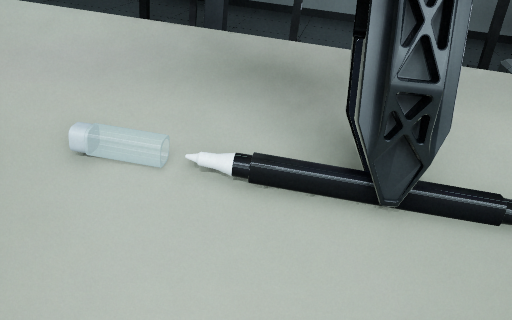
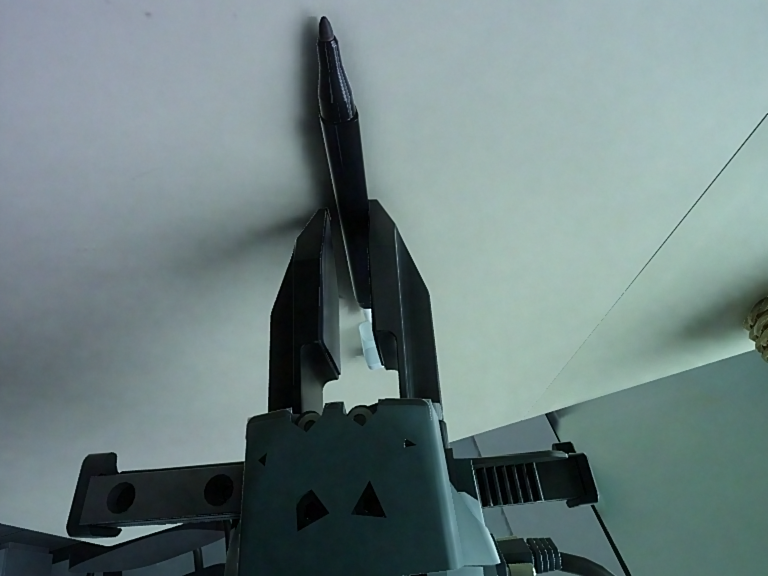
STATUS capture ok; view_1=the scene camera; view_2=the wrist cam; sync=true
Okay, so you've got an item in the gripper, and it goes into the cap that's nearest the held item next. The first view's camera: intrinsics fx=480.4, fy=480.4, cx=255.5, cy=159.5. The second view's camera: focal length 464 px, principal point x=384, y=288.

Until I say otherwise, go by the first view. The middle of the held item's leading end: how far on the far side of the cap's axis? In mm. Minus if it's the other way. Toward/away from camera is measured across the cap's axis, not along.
0

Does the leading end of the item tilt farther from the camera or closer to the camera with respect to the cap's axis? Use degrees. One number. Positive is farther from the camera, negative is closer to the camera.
-1

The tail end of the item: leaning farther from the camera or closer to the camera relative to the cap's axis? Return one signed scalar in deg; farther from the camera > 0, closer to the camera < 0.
+1

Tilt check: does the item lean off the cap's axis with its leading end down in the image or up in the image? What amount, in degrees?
0°
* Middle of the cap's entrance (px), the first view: x=164, y=151
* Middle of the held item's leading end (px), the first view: x=184, y=155
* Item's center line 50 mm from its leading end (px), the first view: x=328, y=180
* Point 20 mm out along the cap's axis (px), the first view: x=221, y=160
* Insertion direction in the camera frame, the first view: [-0.98, -0.16, 0.09]
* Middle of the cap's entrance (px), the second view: x=371, y=330
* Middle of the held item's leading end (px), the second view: x=370, y=321
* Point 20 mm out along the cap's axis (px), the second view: x=368, y=307
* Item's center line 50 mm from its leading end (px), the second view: x=359, y=251
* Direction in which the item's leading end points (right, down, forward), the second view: [0.05, 0.56, 0.83]
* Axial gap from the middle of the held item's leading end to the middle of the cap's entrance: 7 mm
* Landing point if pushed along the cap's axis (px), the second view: x=371, y=329
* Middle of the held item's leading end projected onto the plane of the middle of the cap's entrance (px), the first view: x=164, y=152

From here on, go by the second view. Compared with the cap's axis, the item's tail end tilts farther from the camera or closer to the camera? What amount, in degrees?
0°

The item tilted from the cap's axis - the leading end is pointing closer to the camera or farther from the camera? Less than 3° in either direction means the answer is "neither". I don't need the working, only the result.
neither
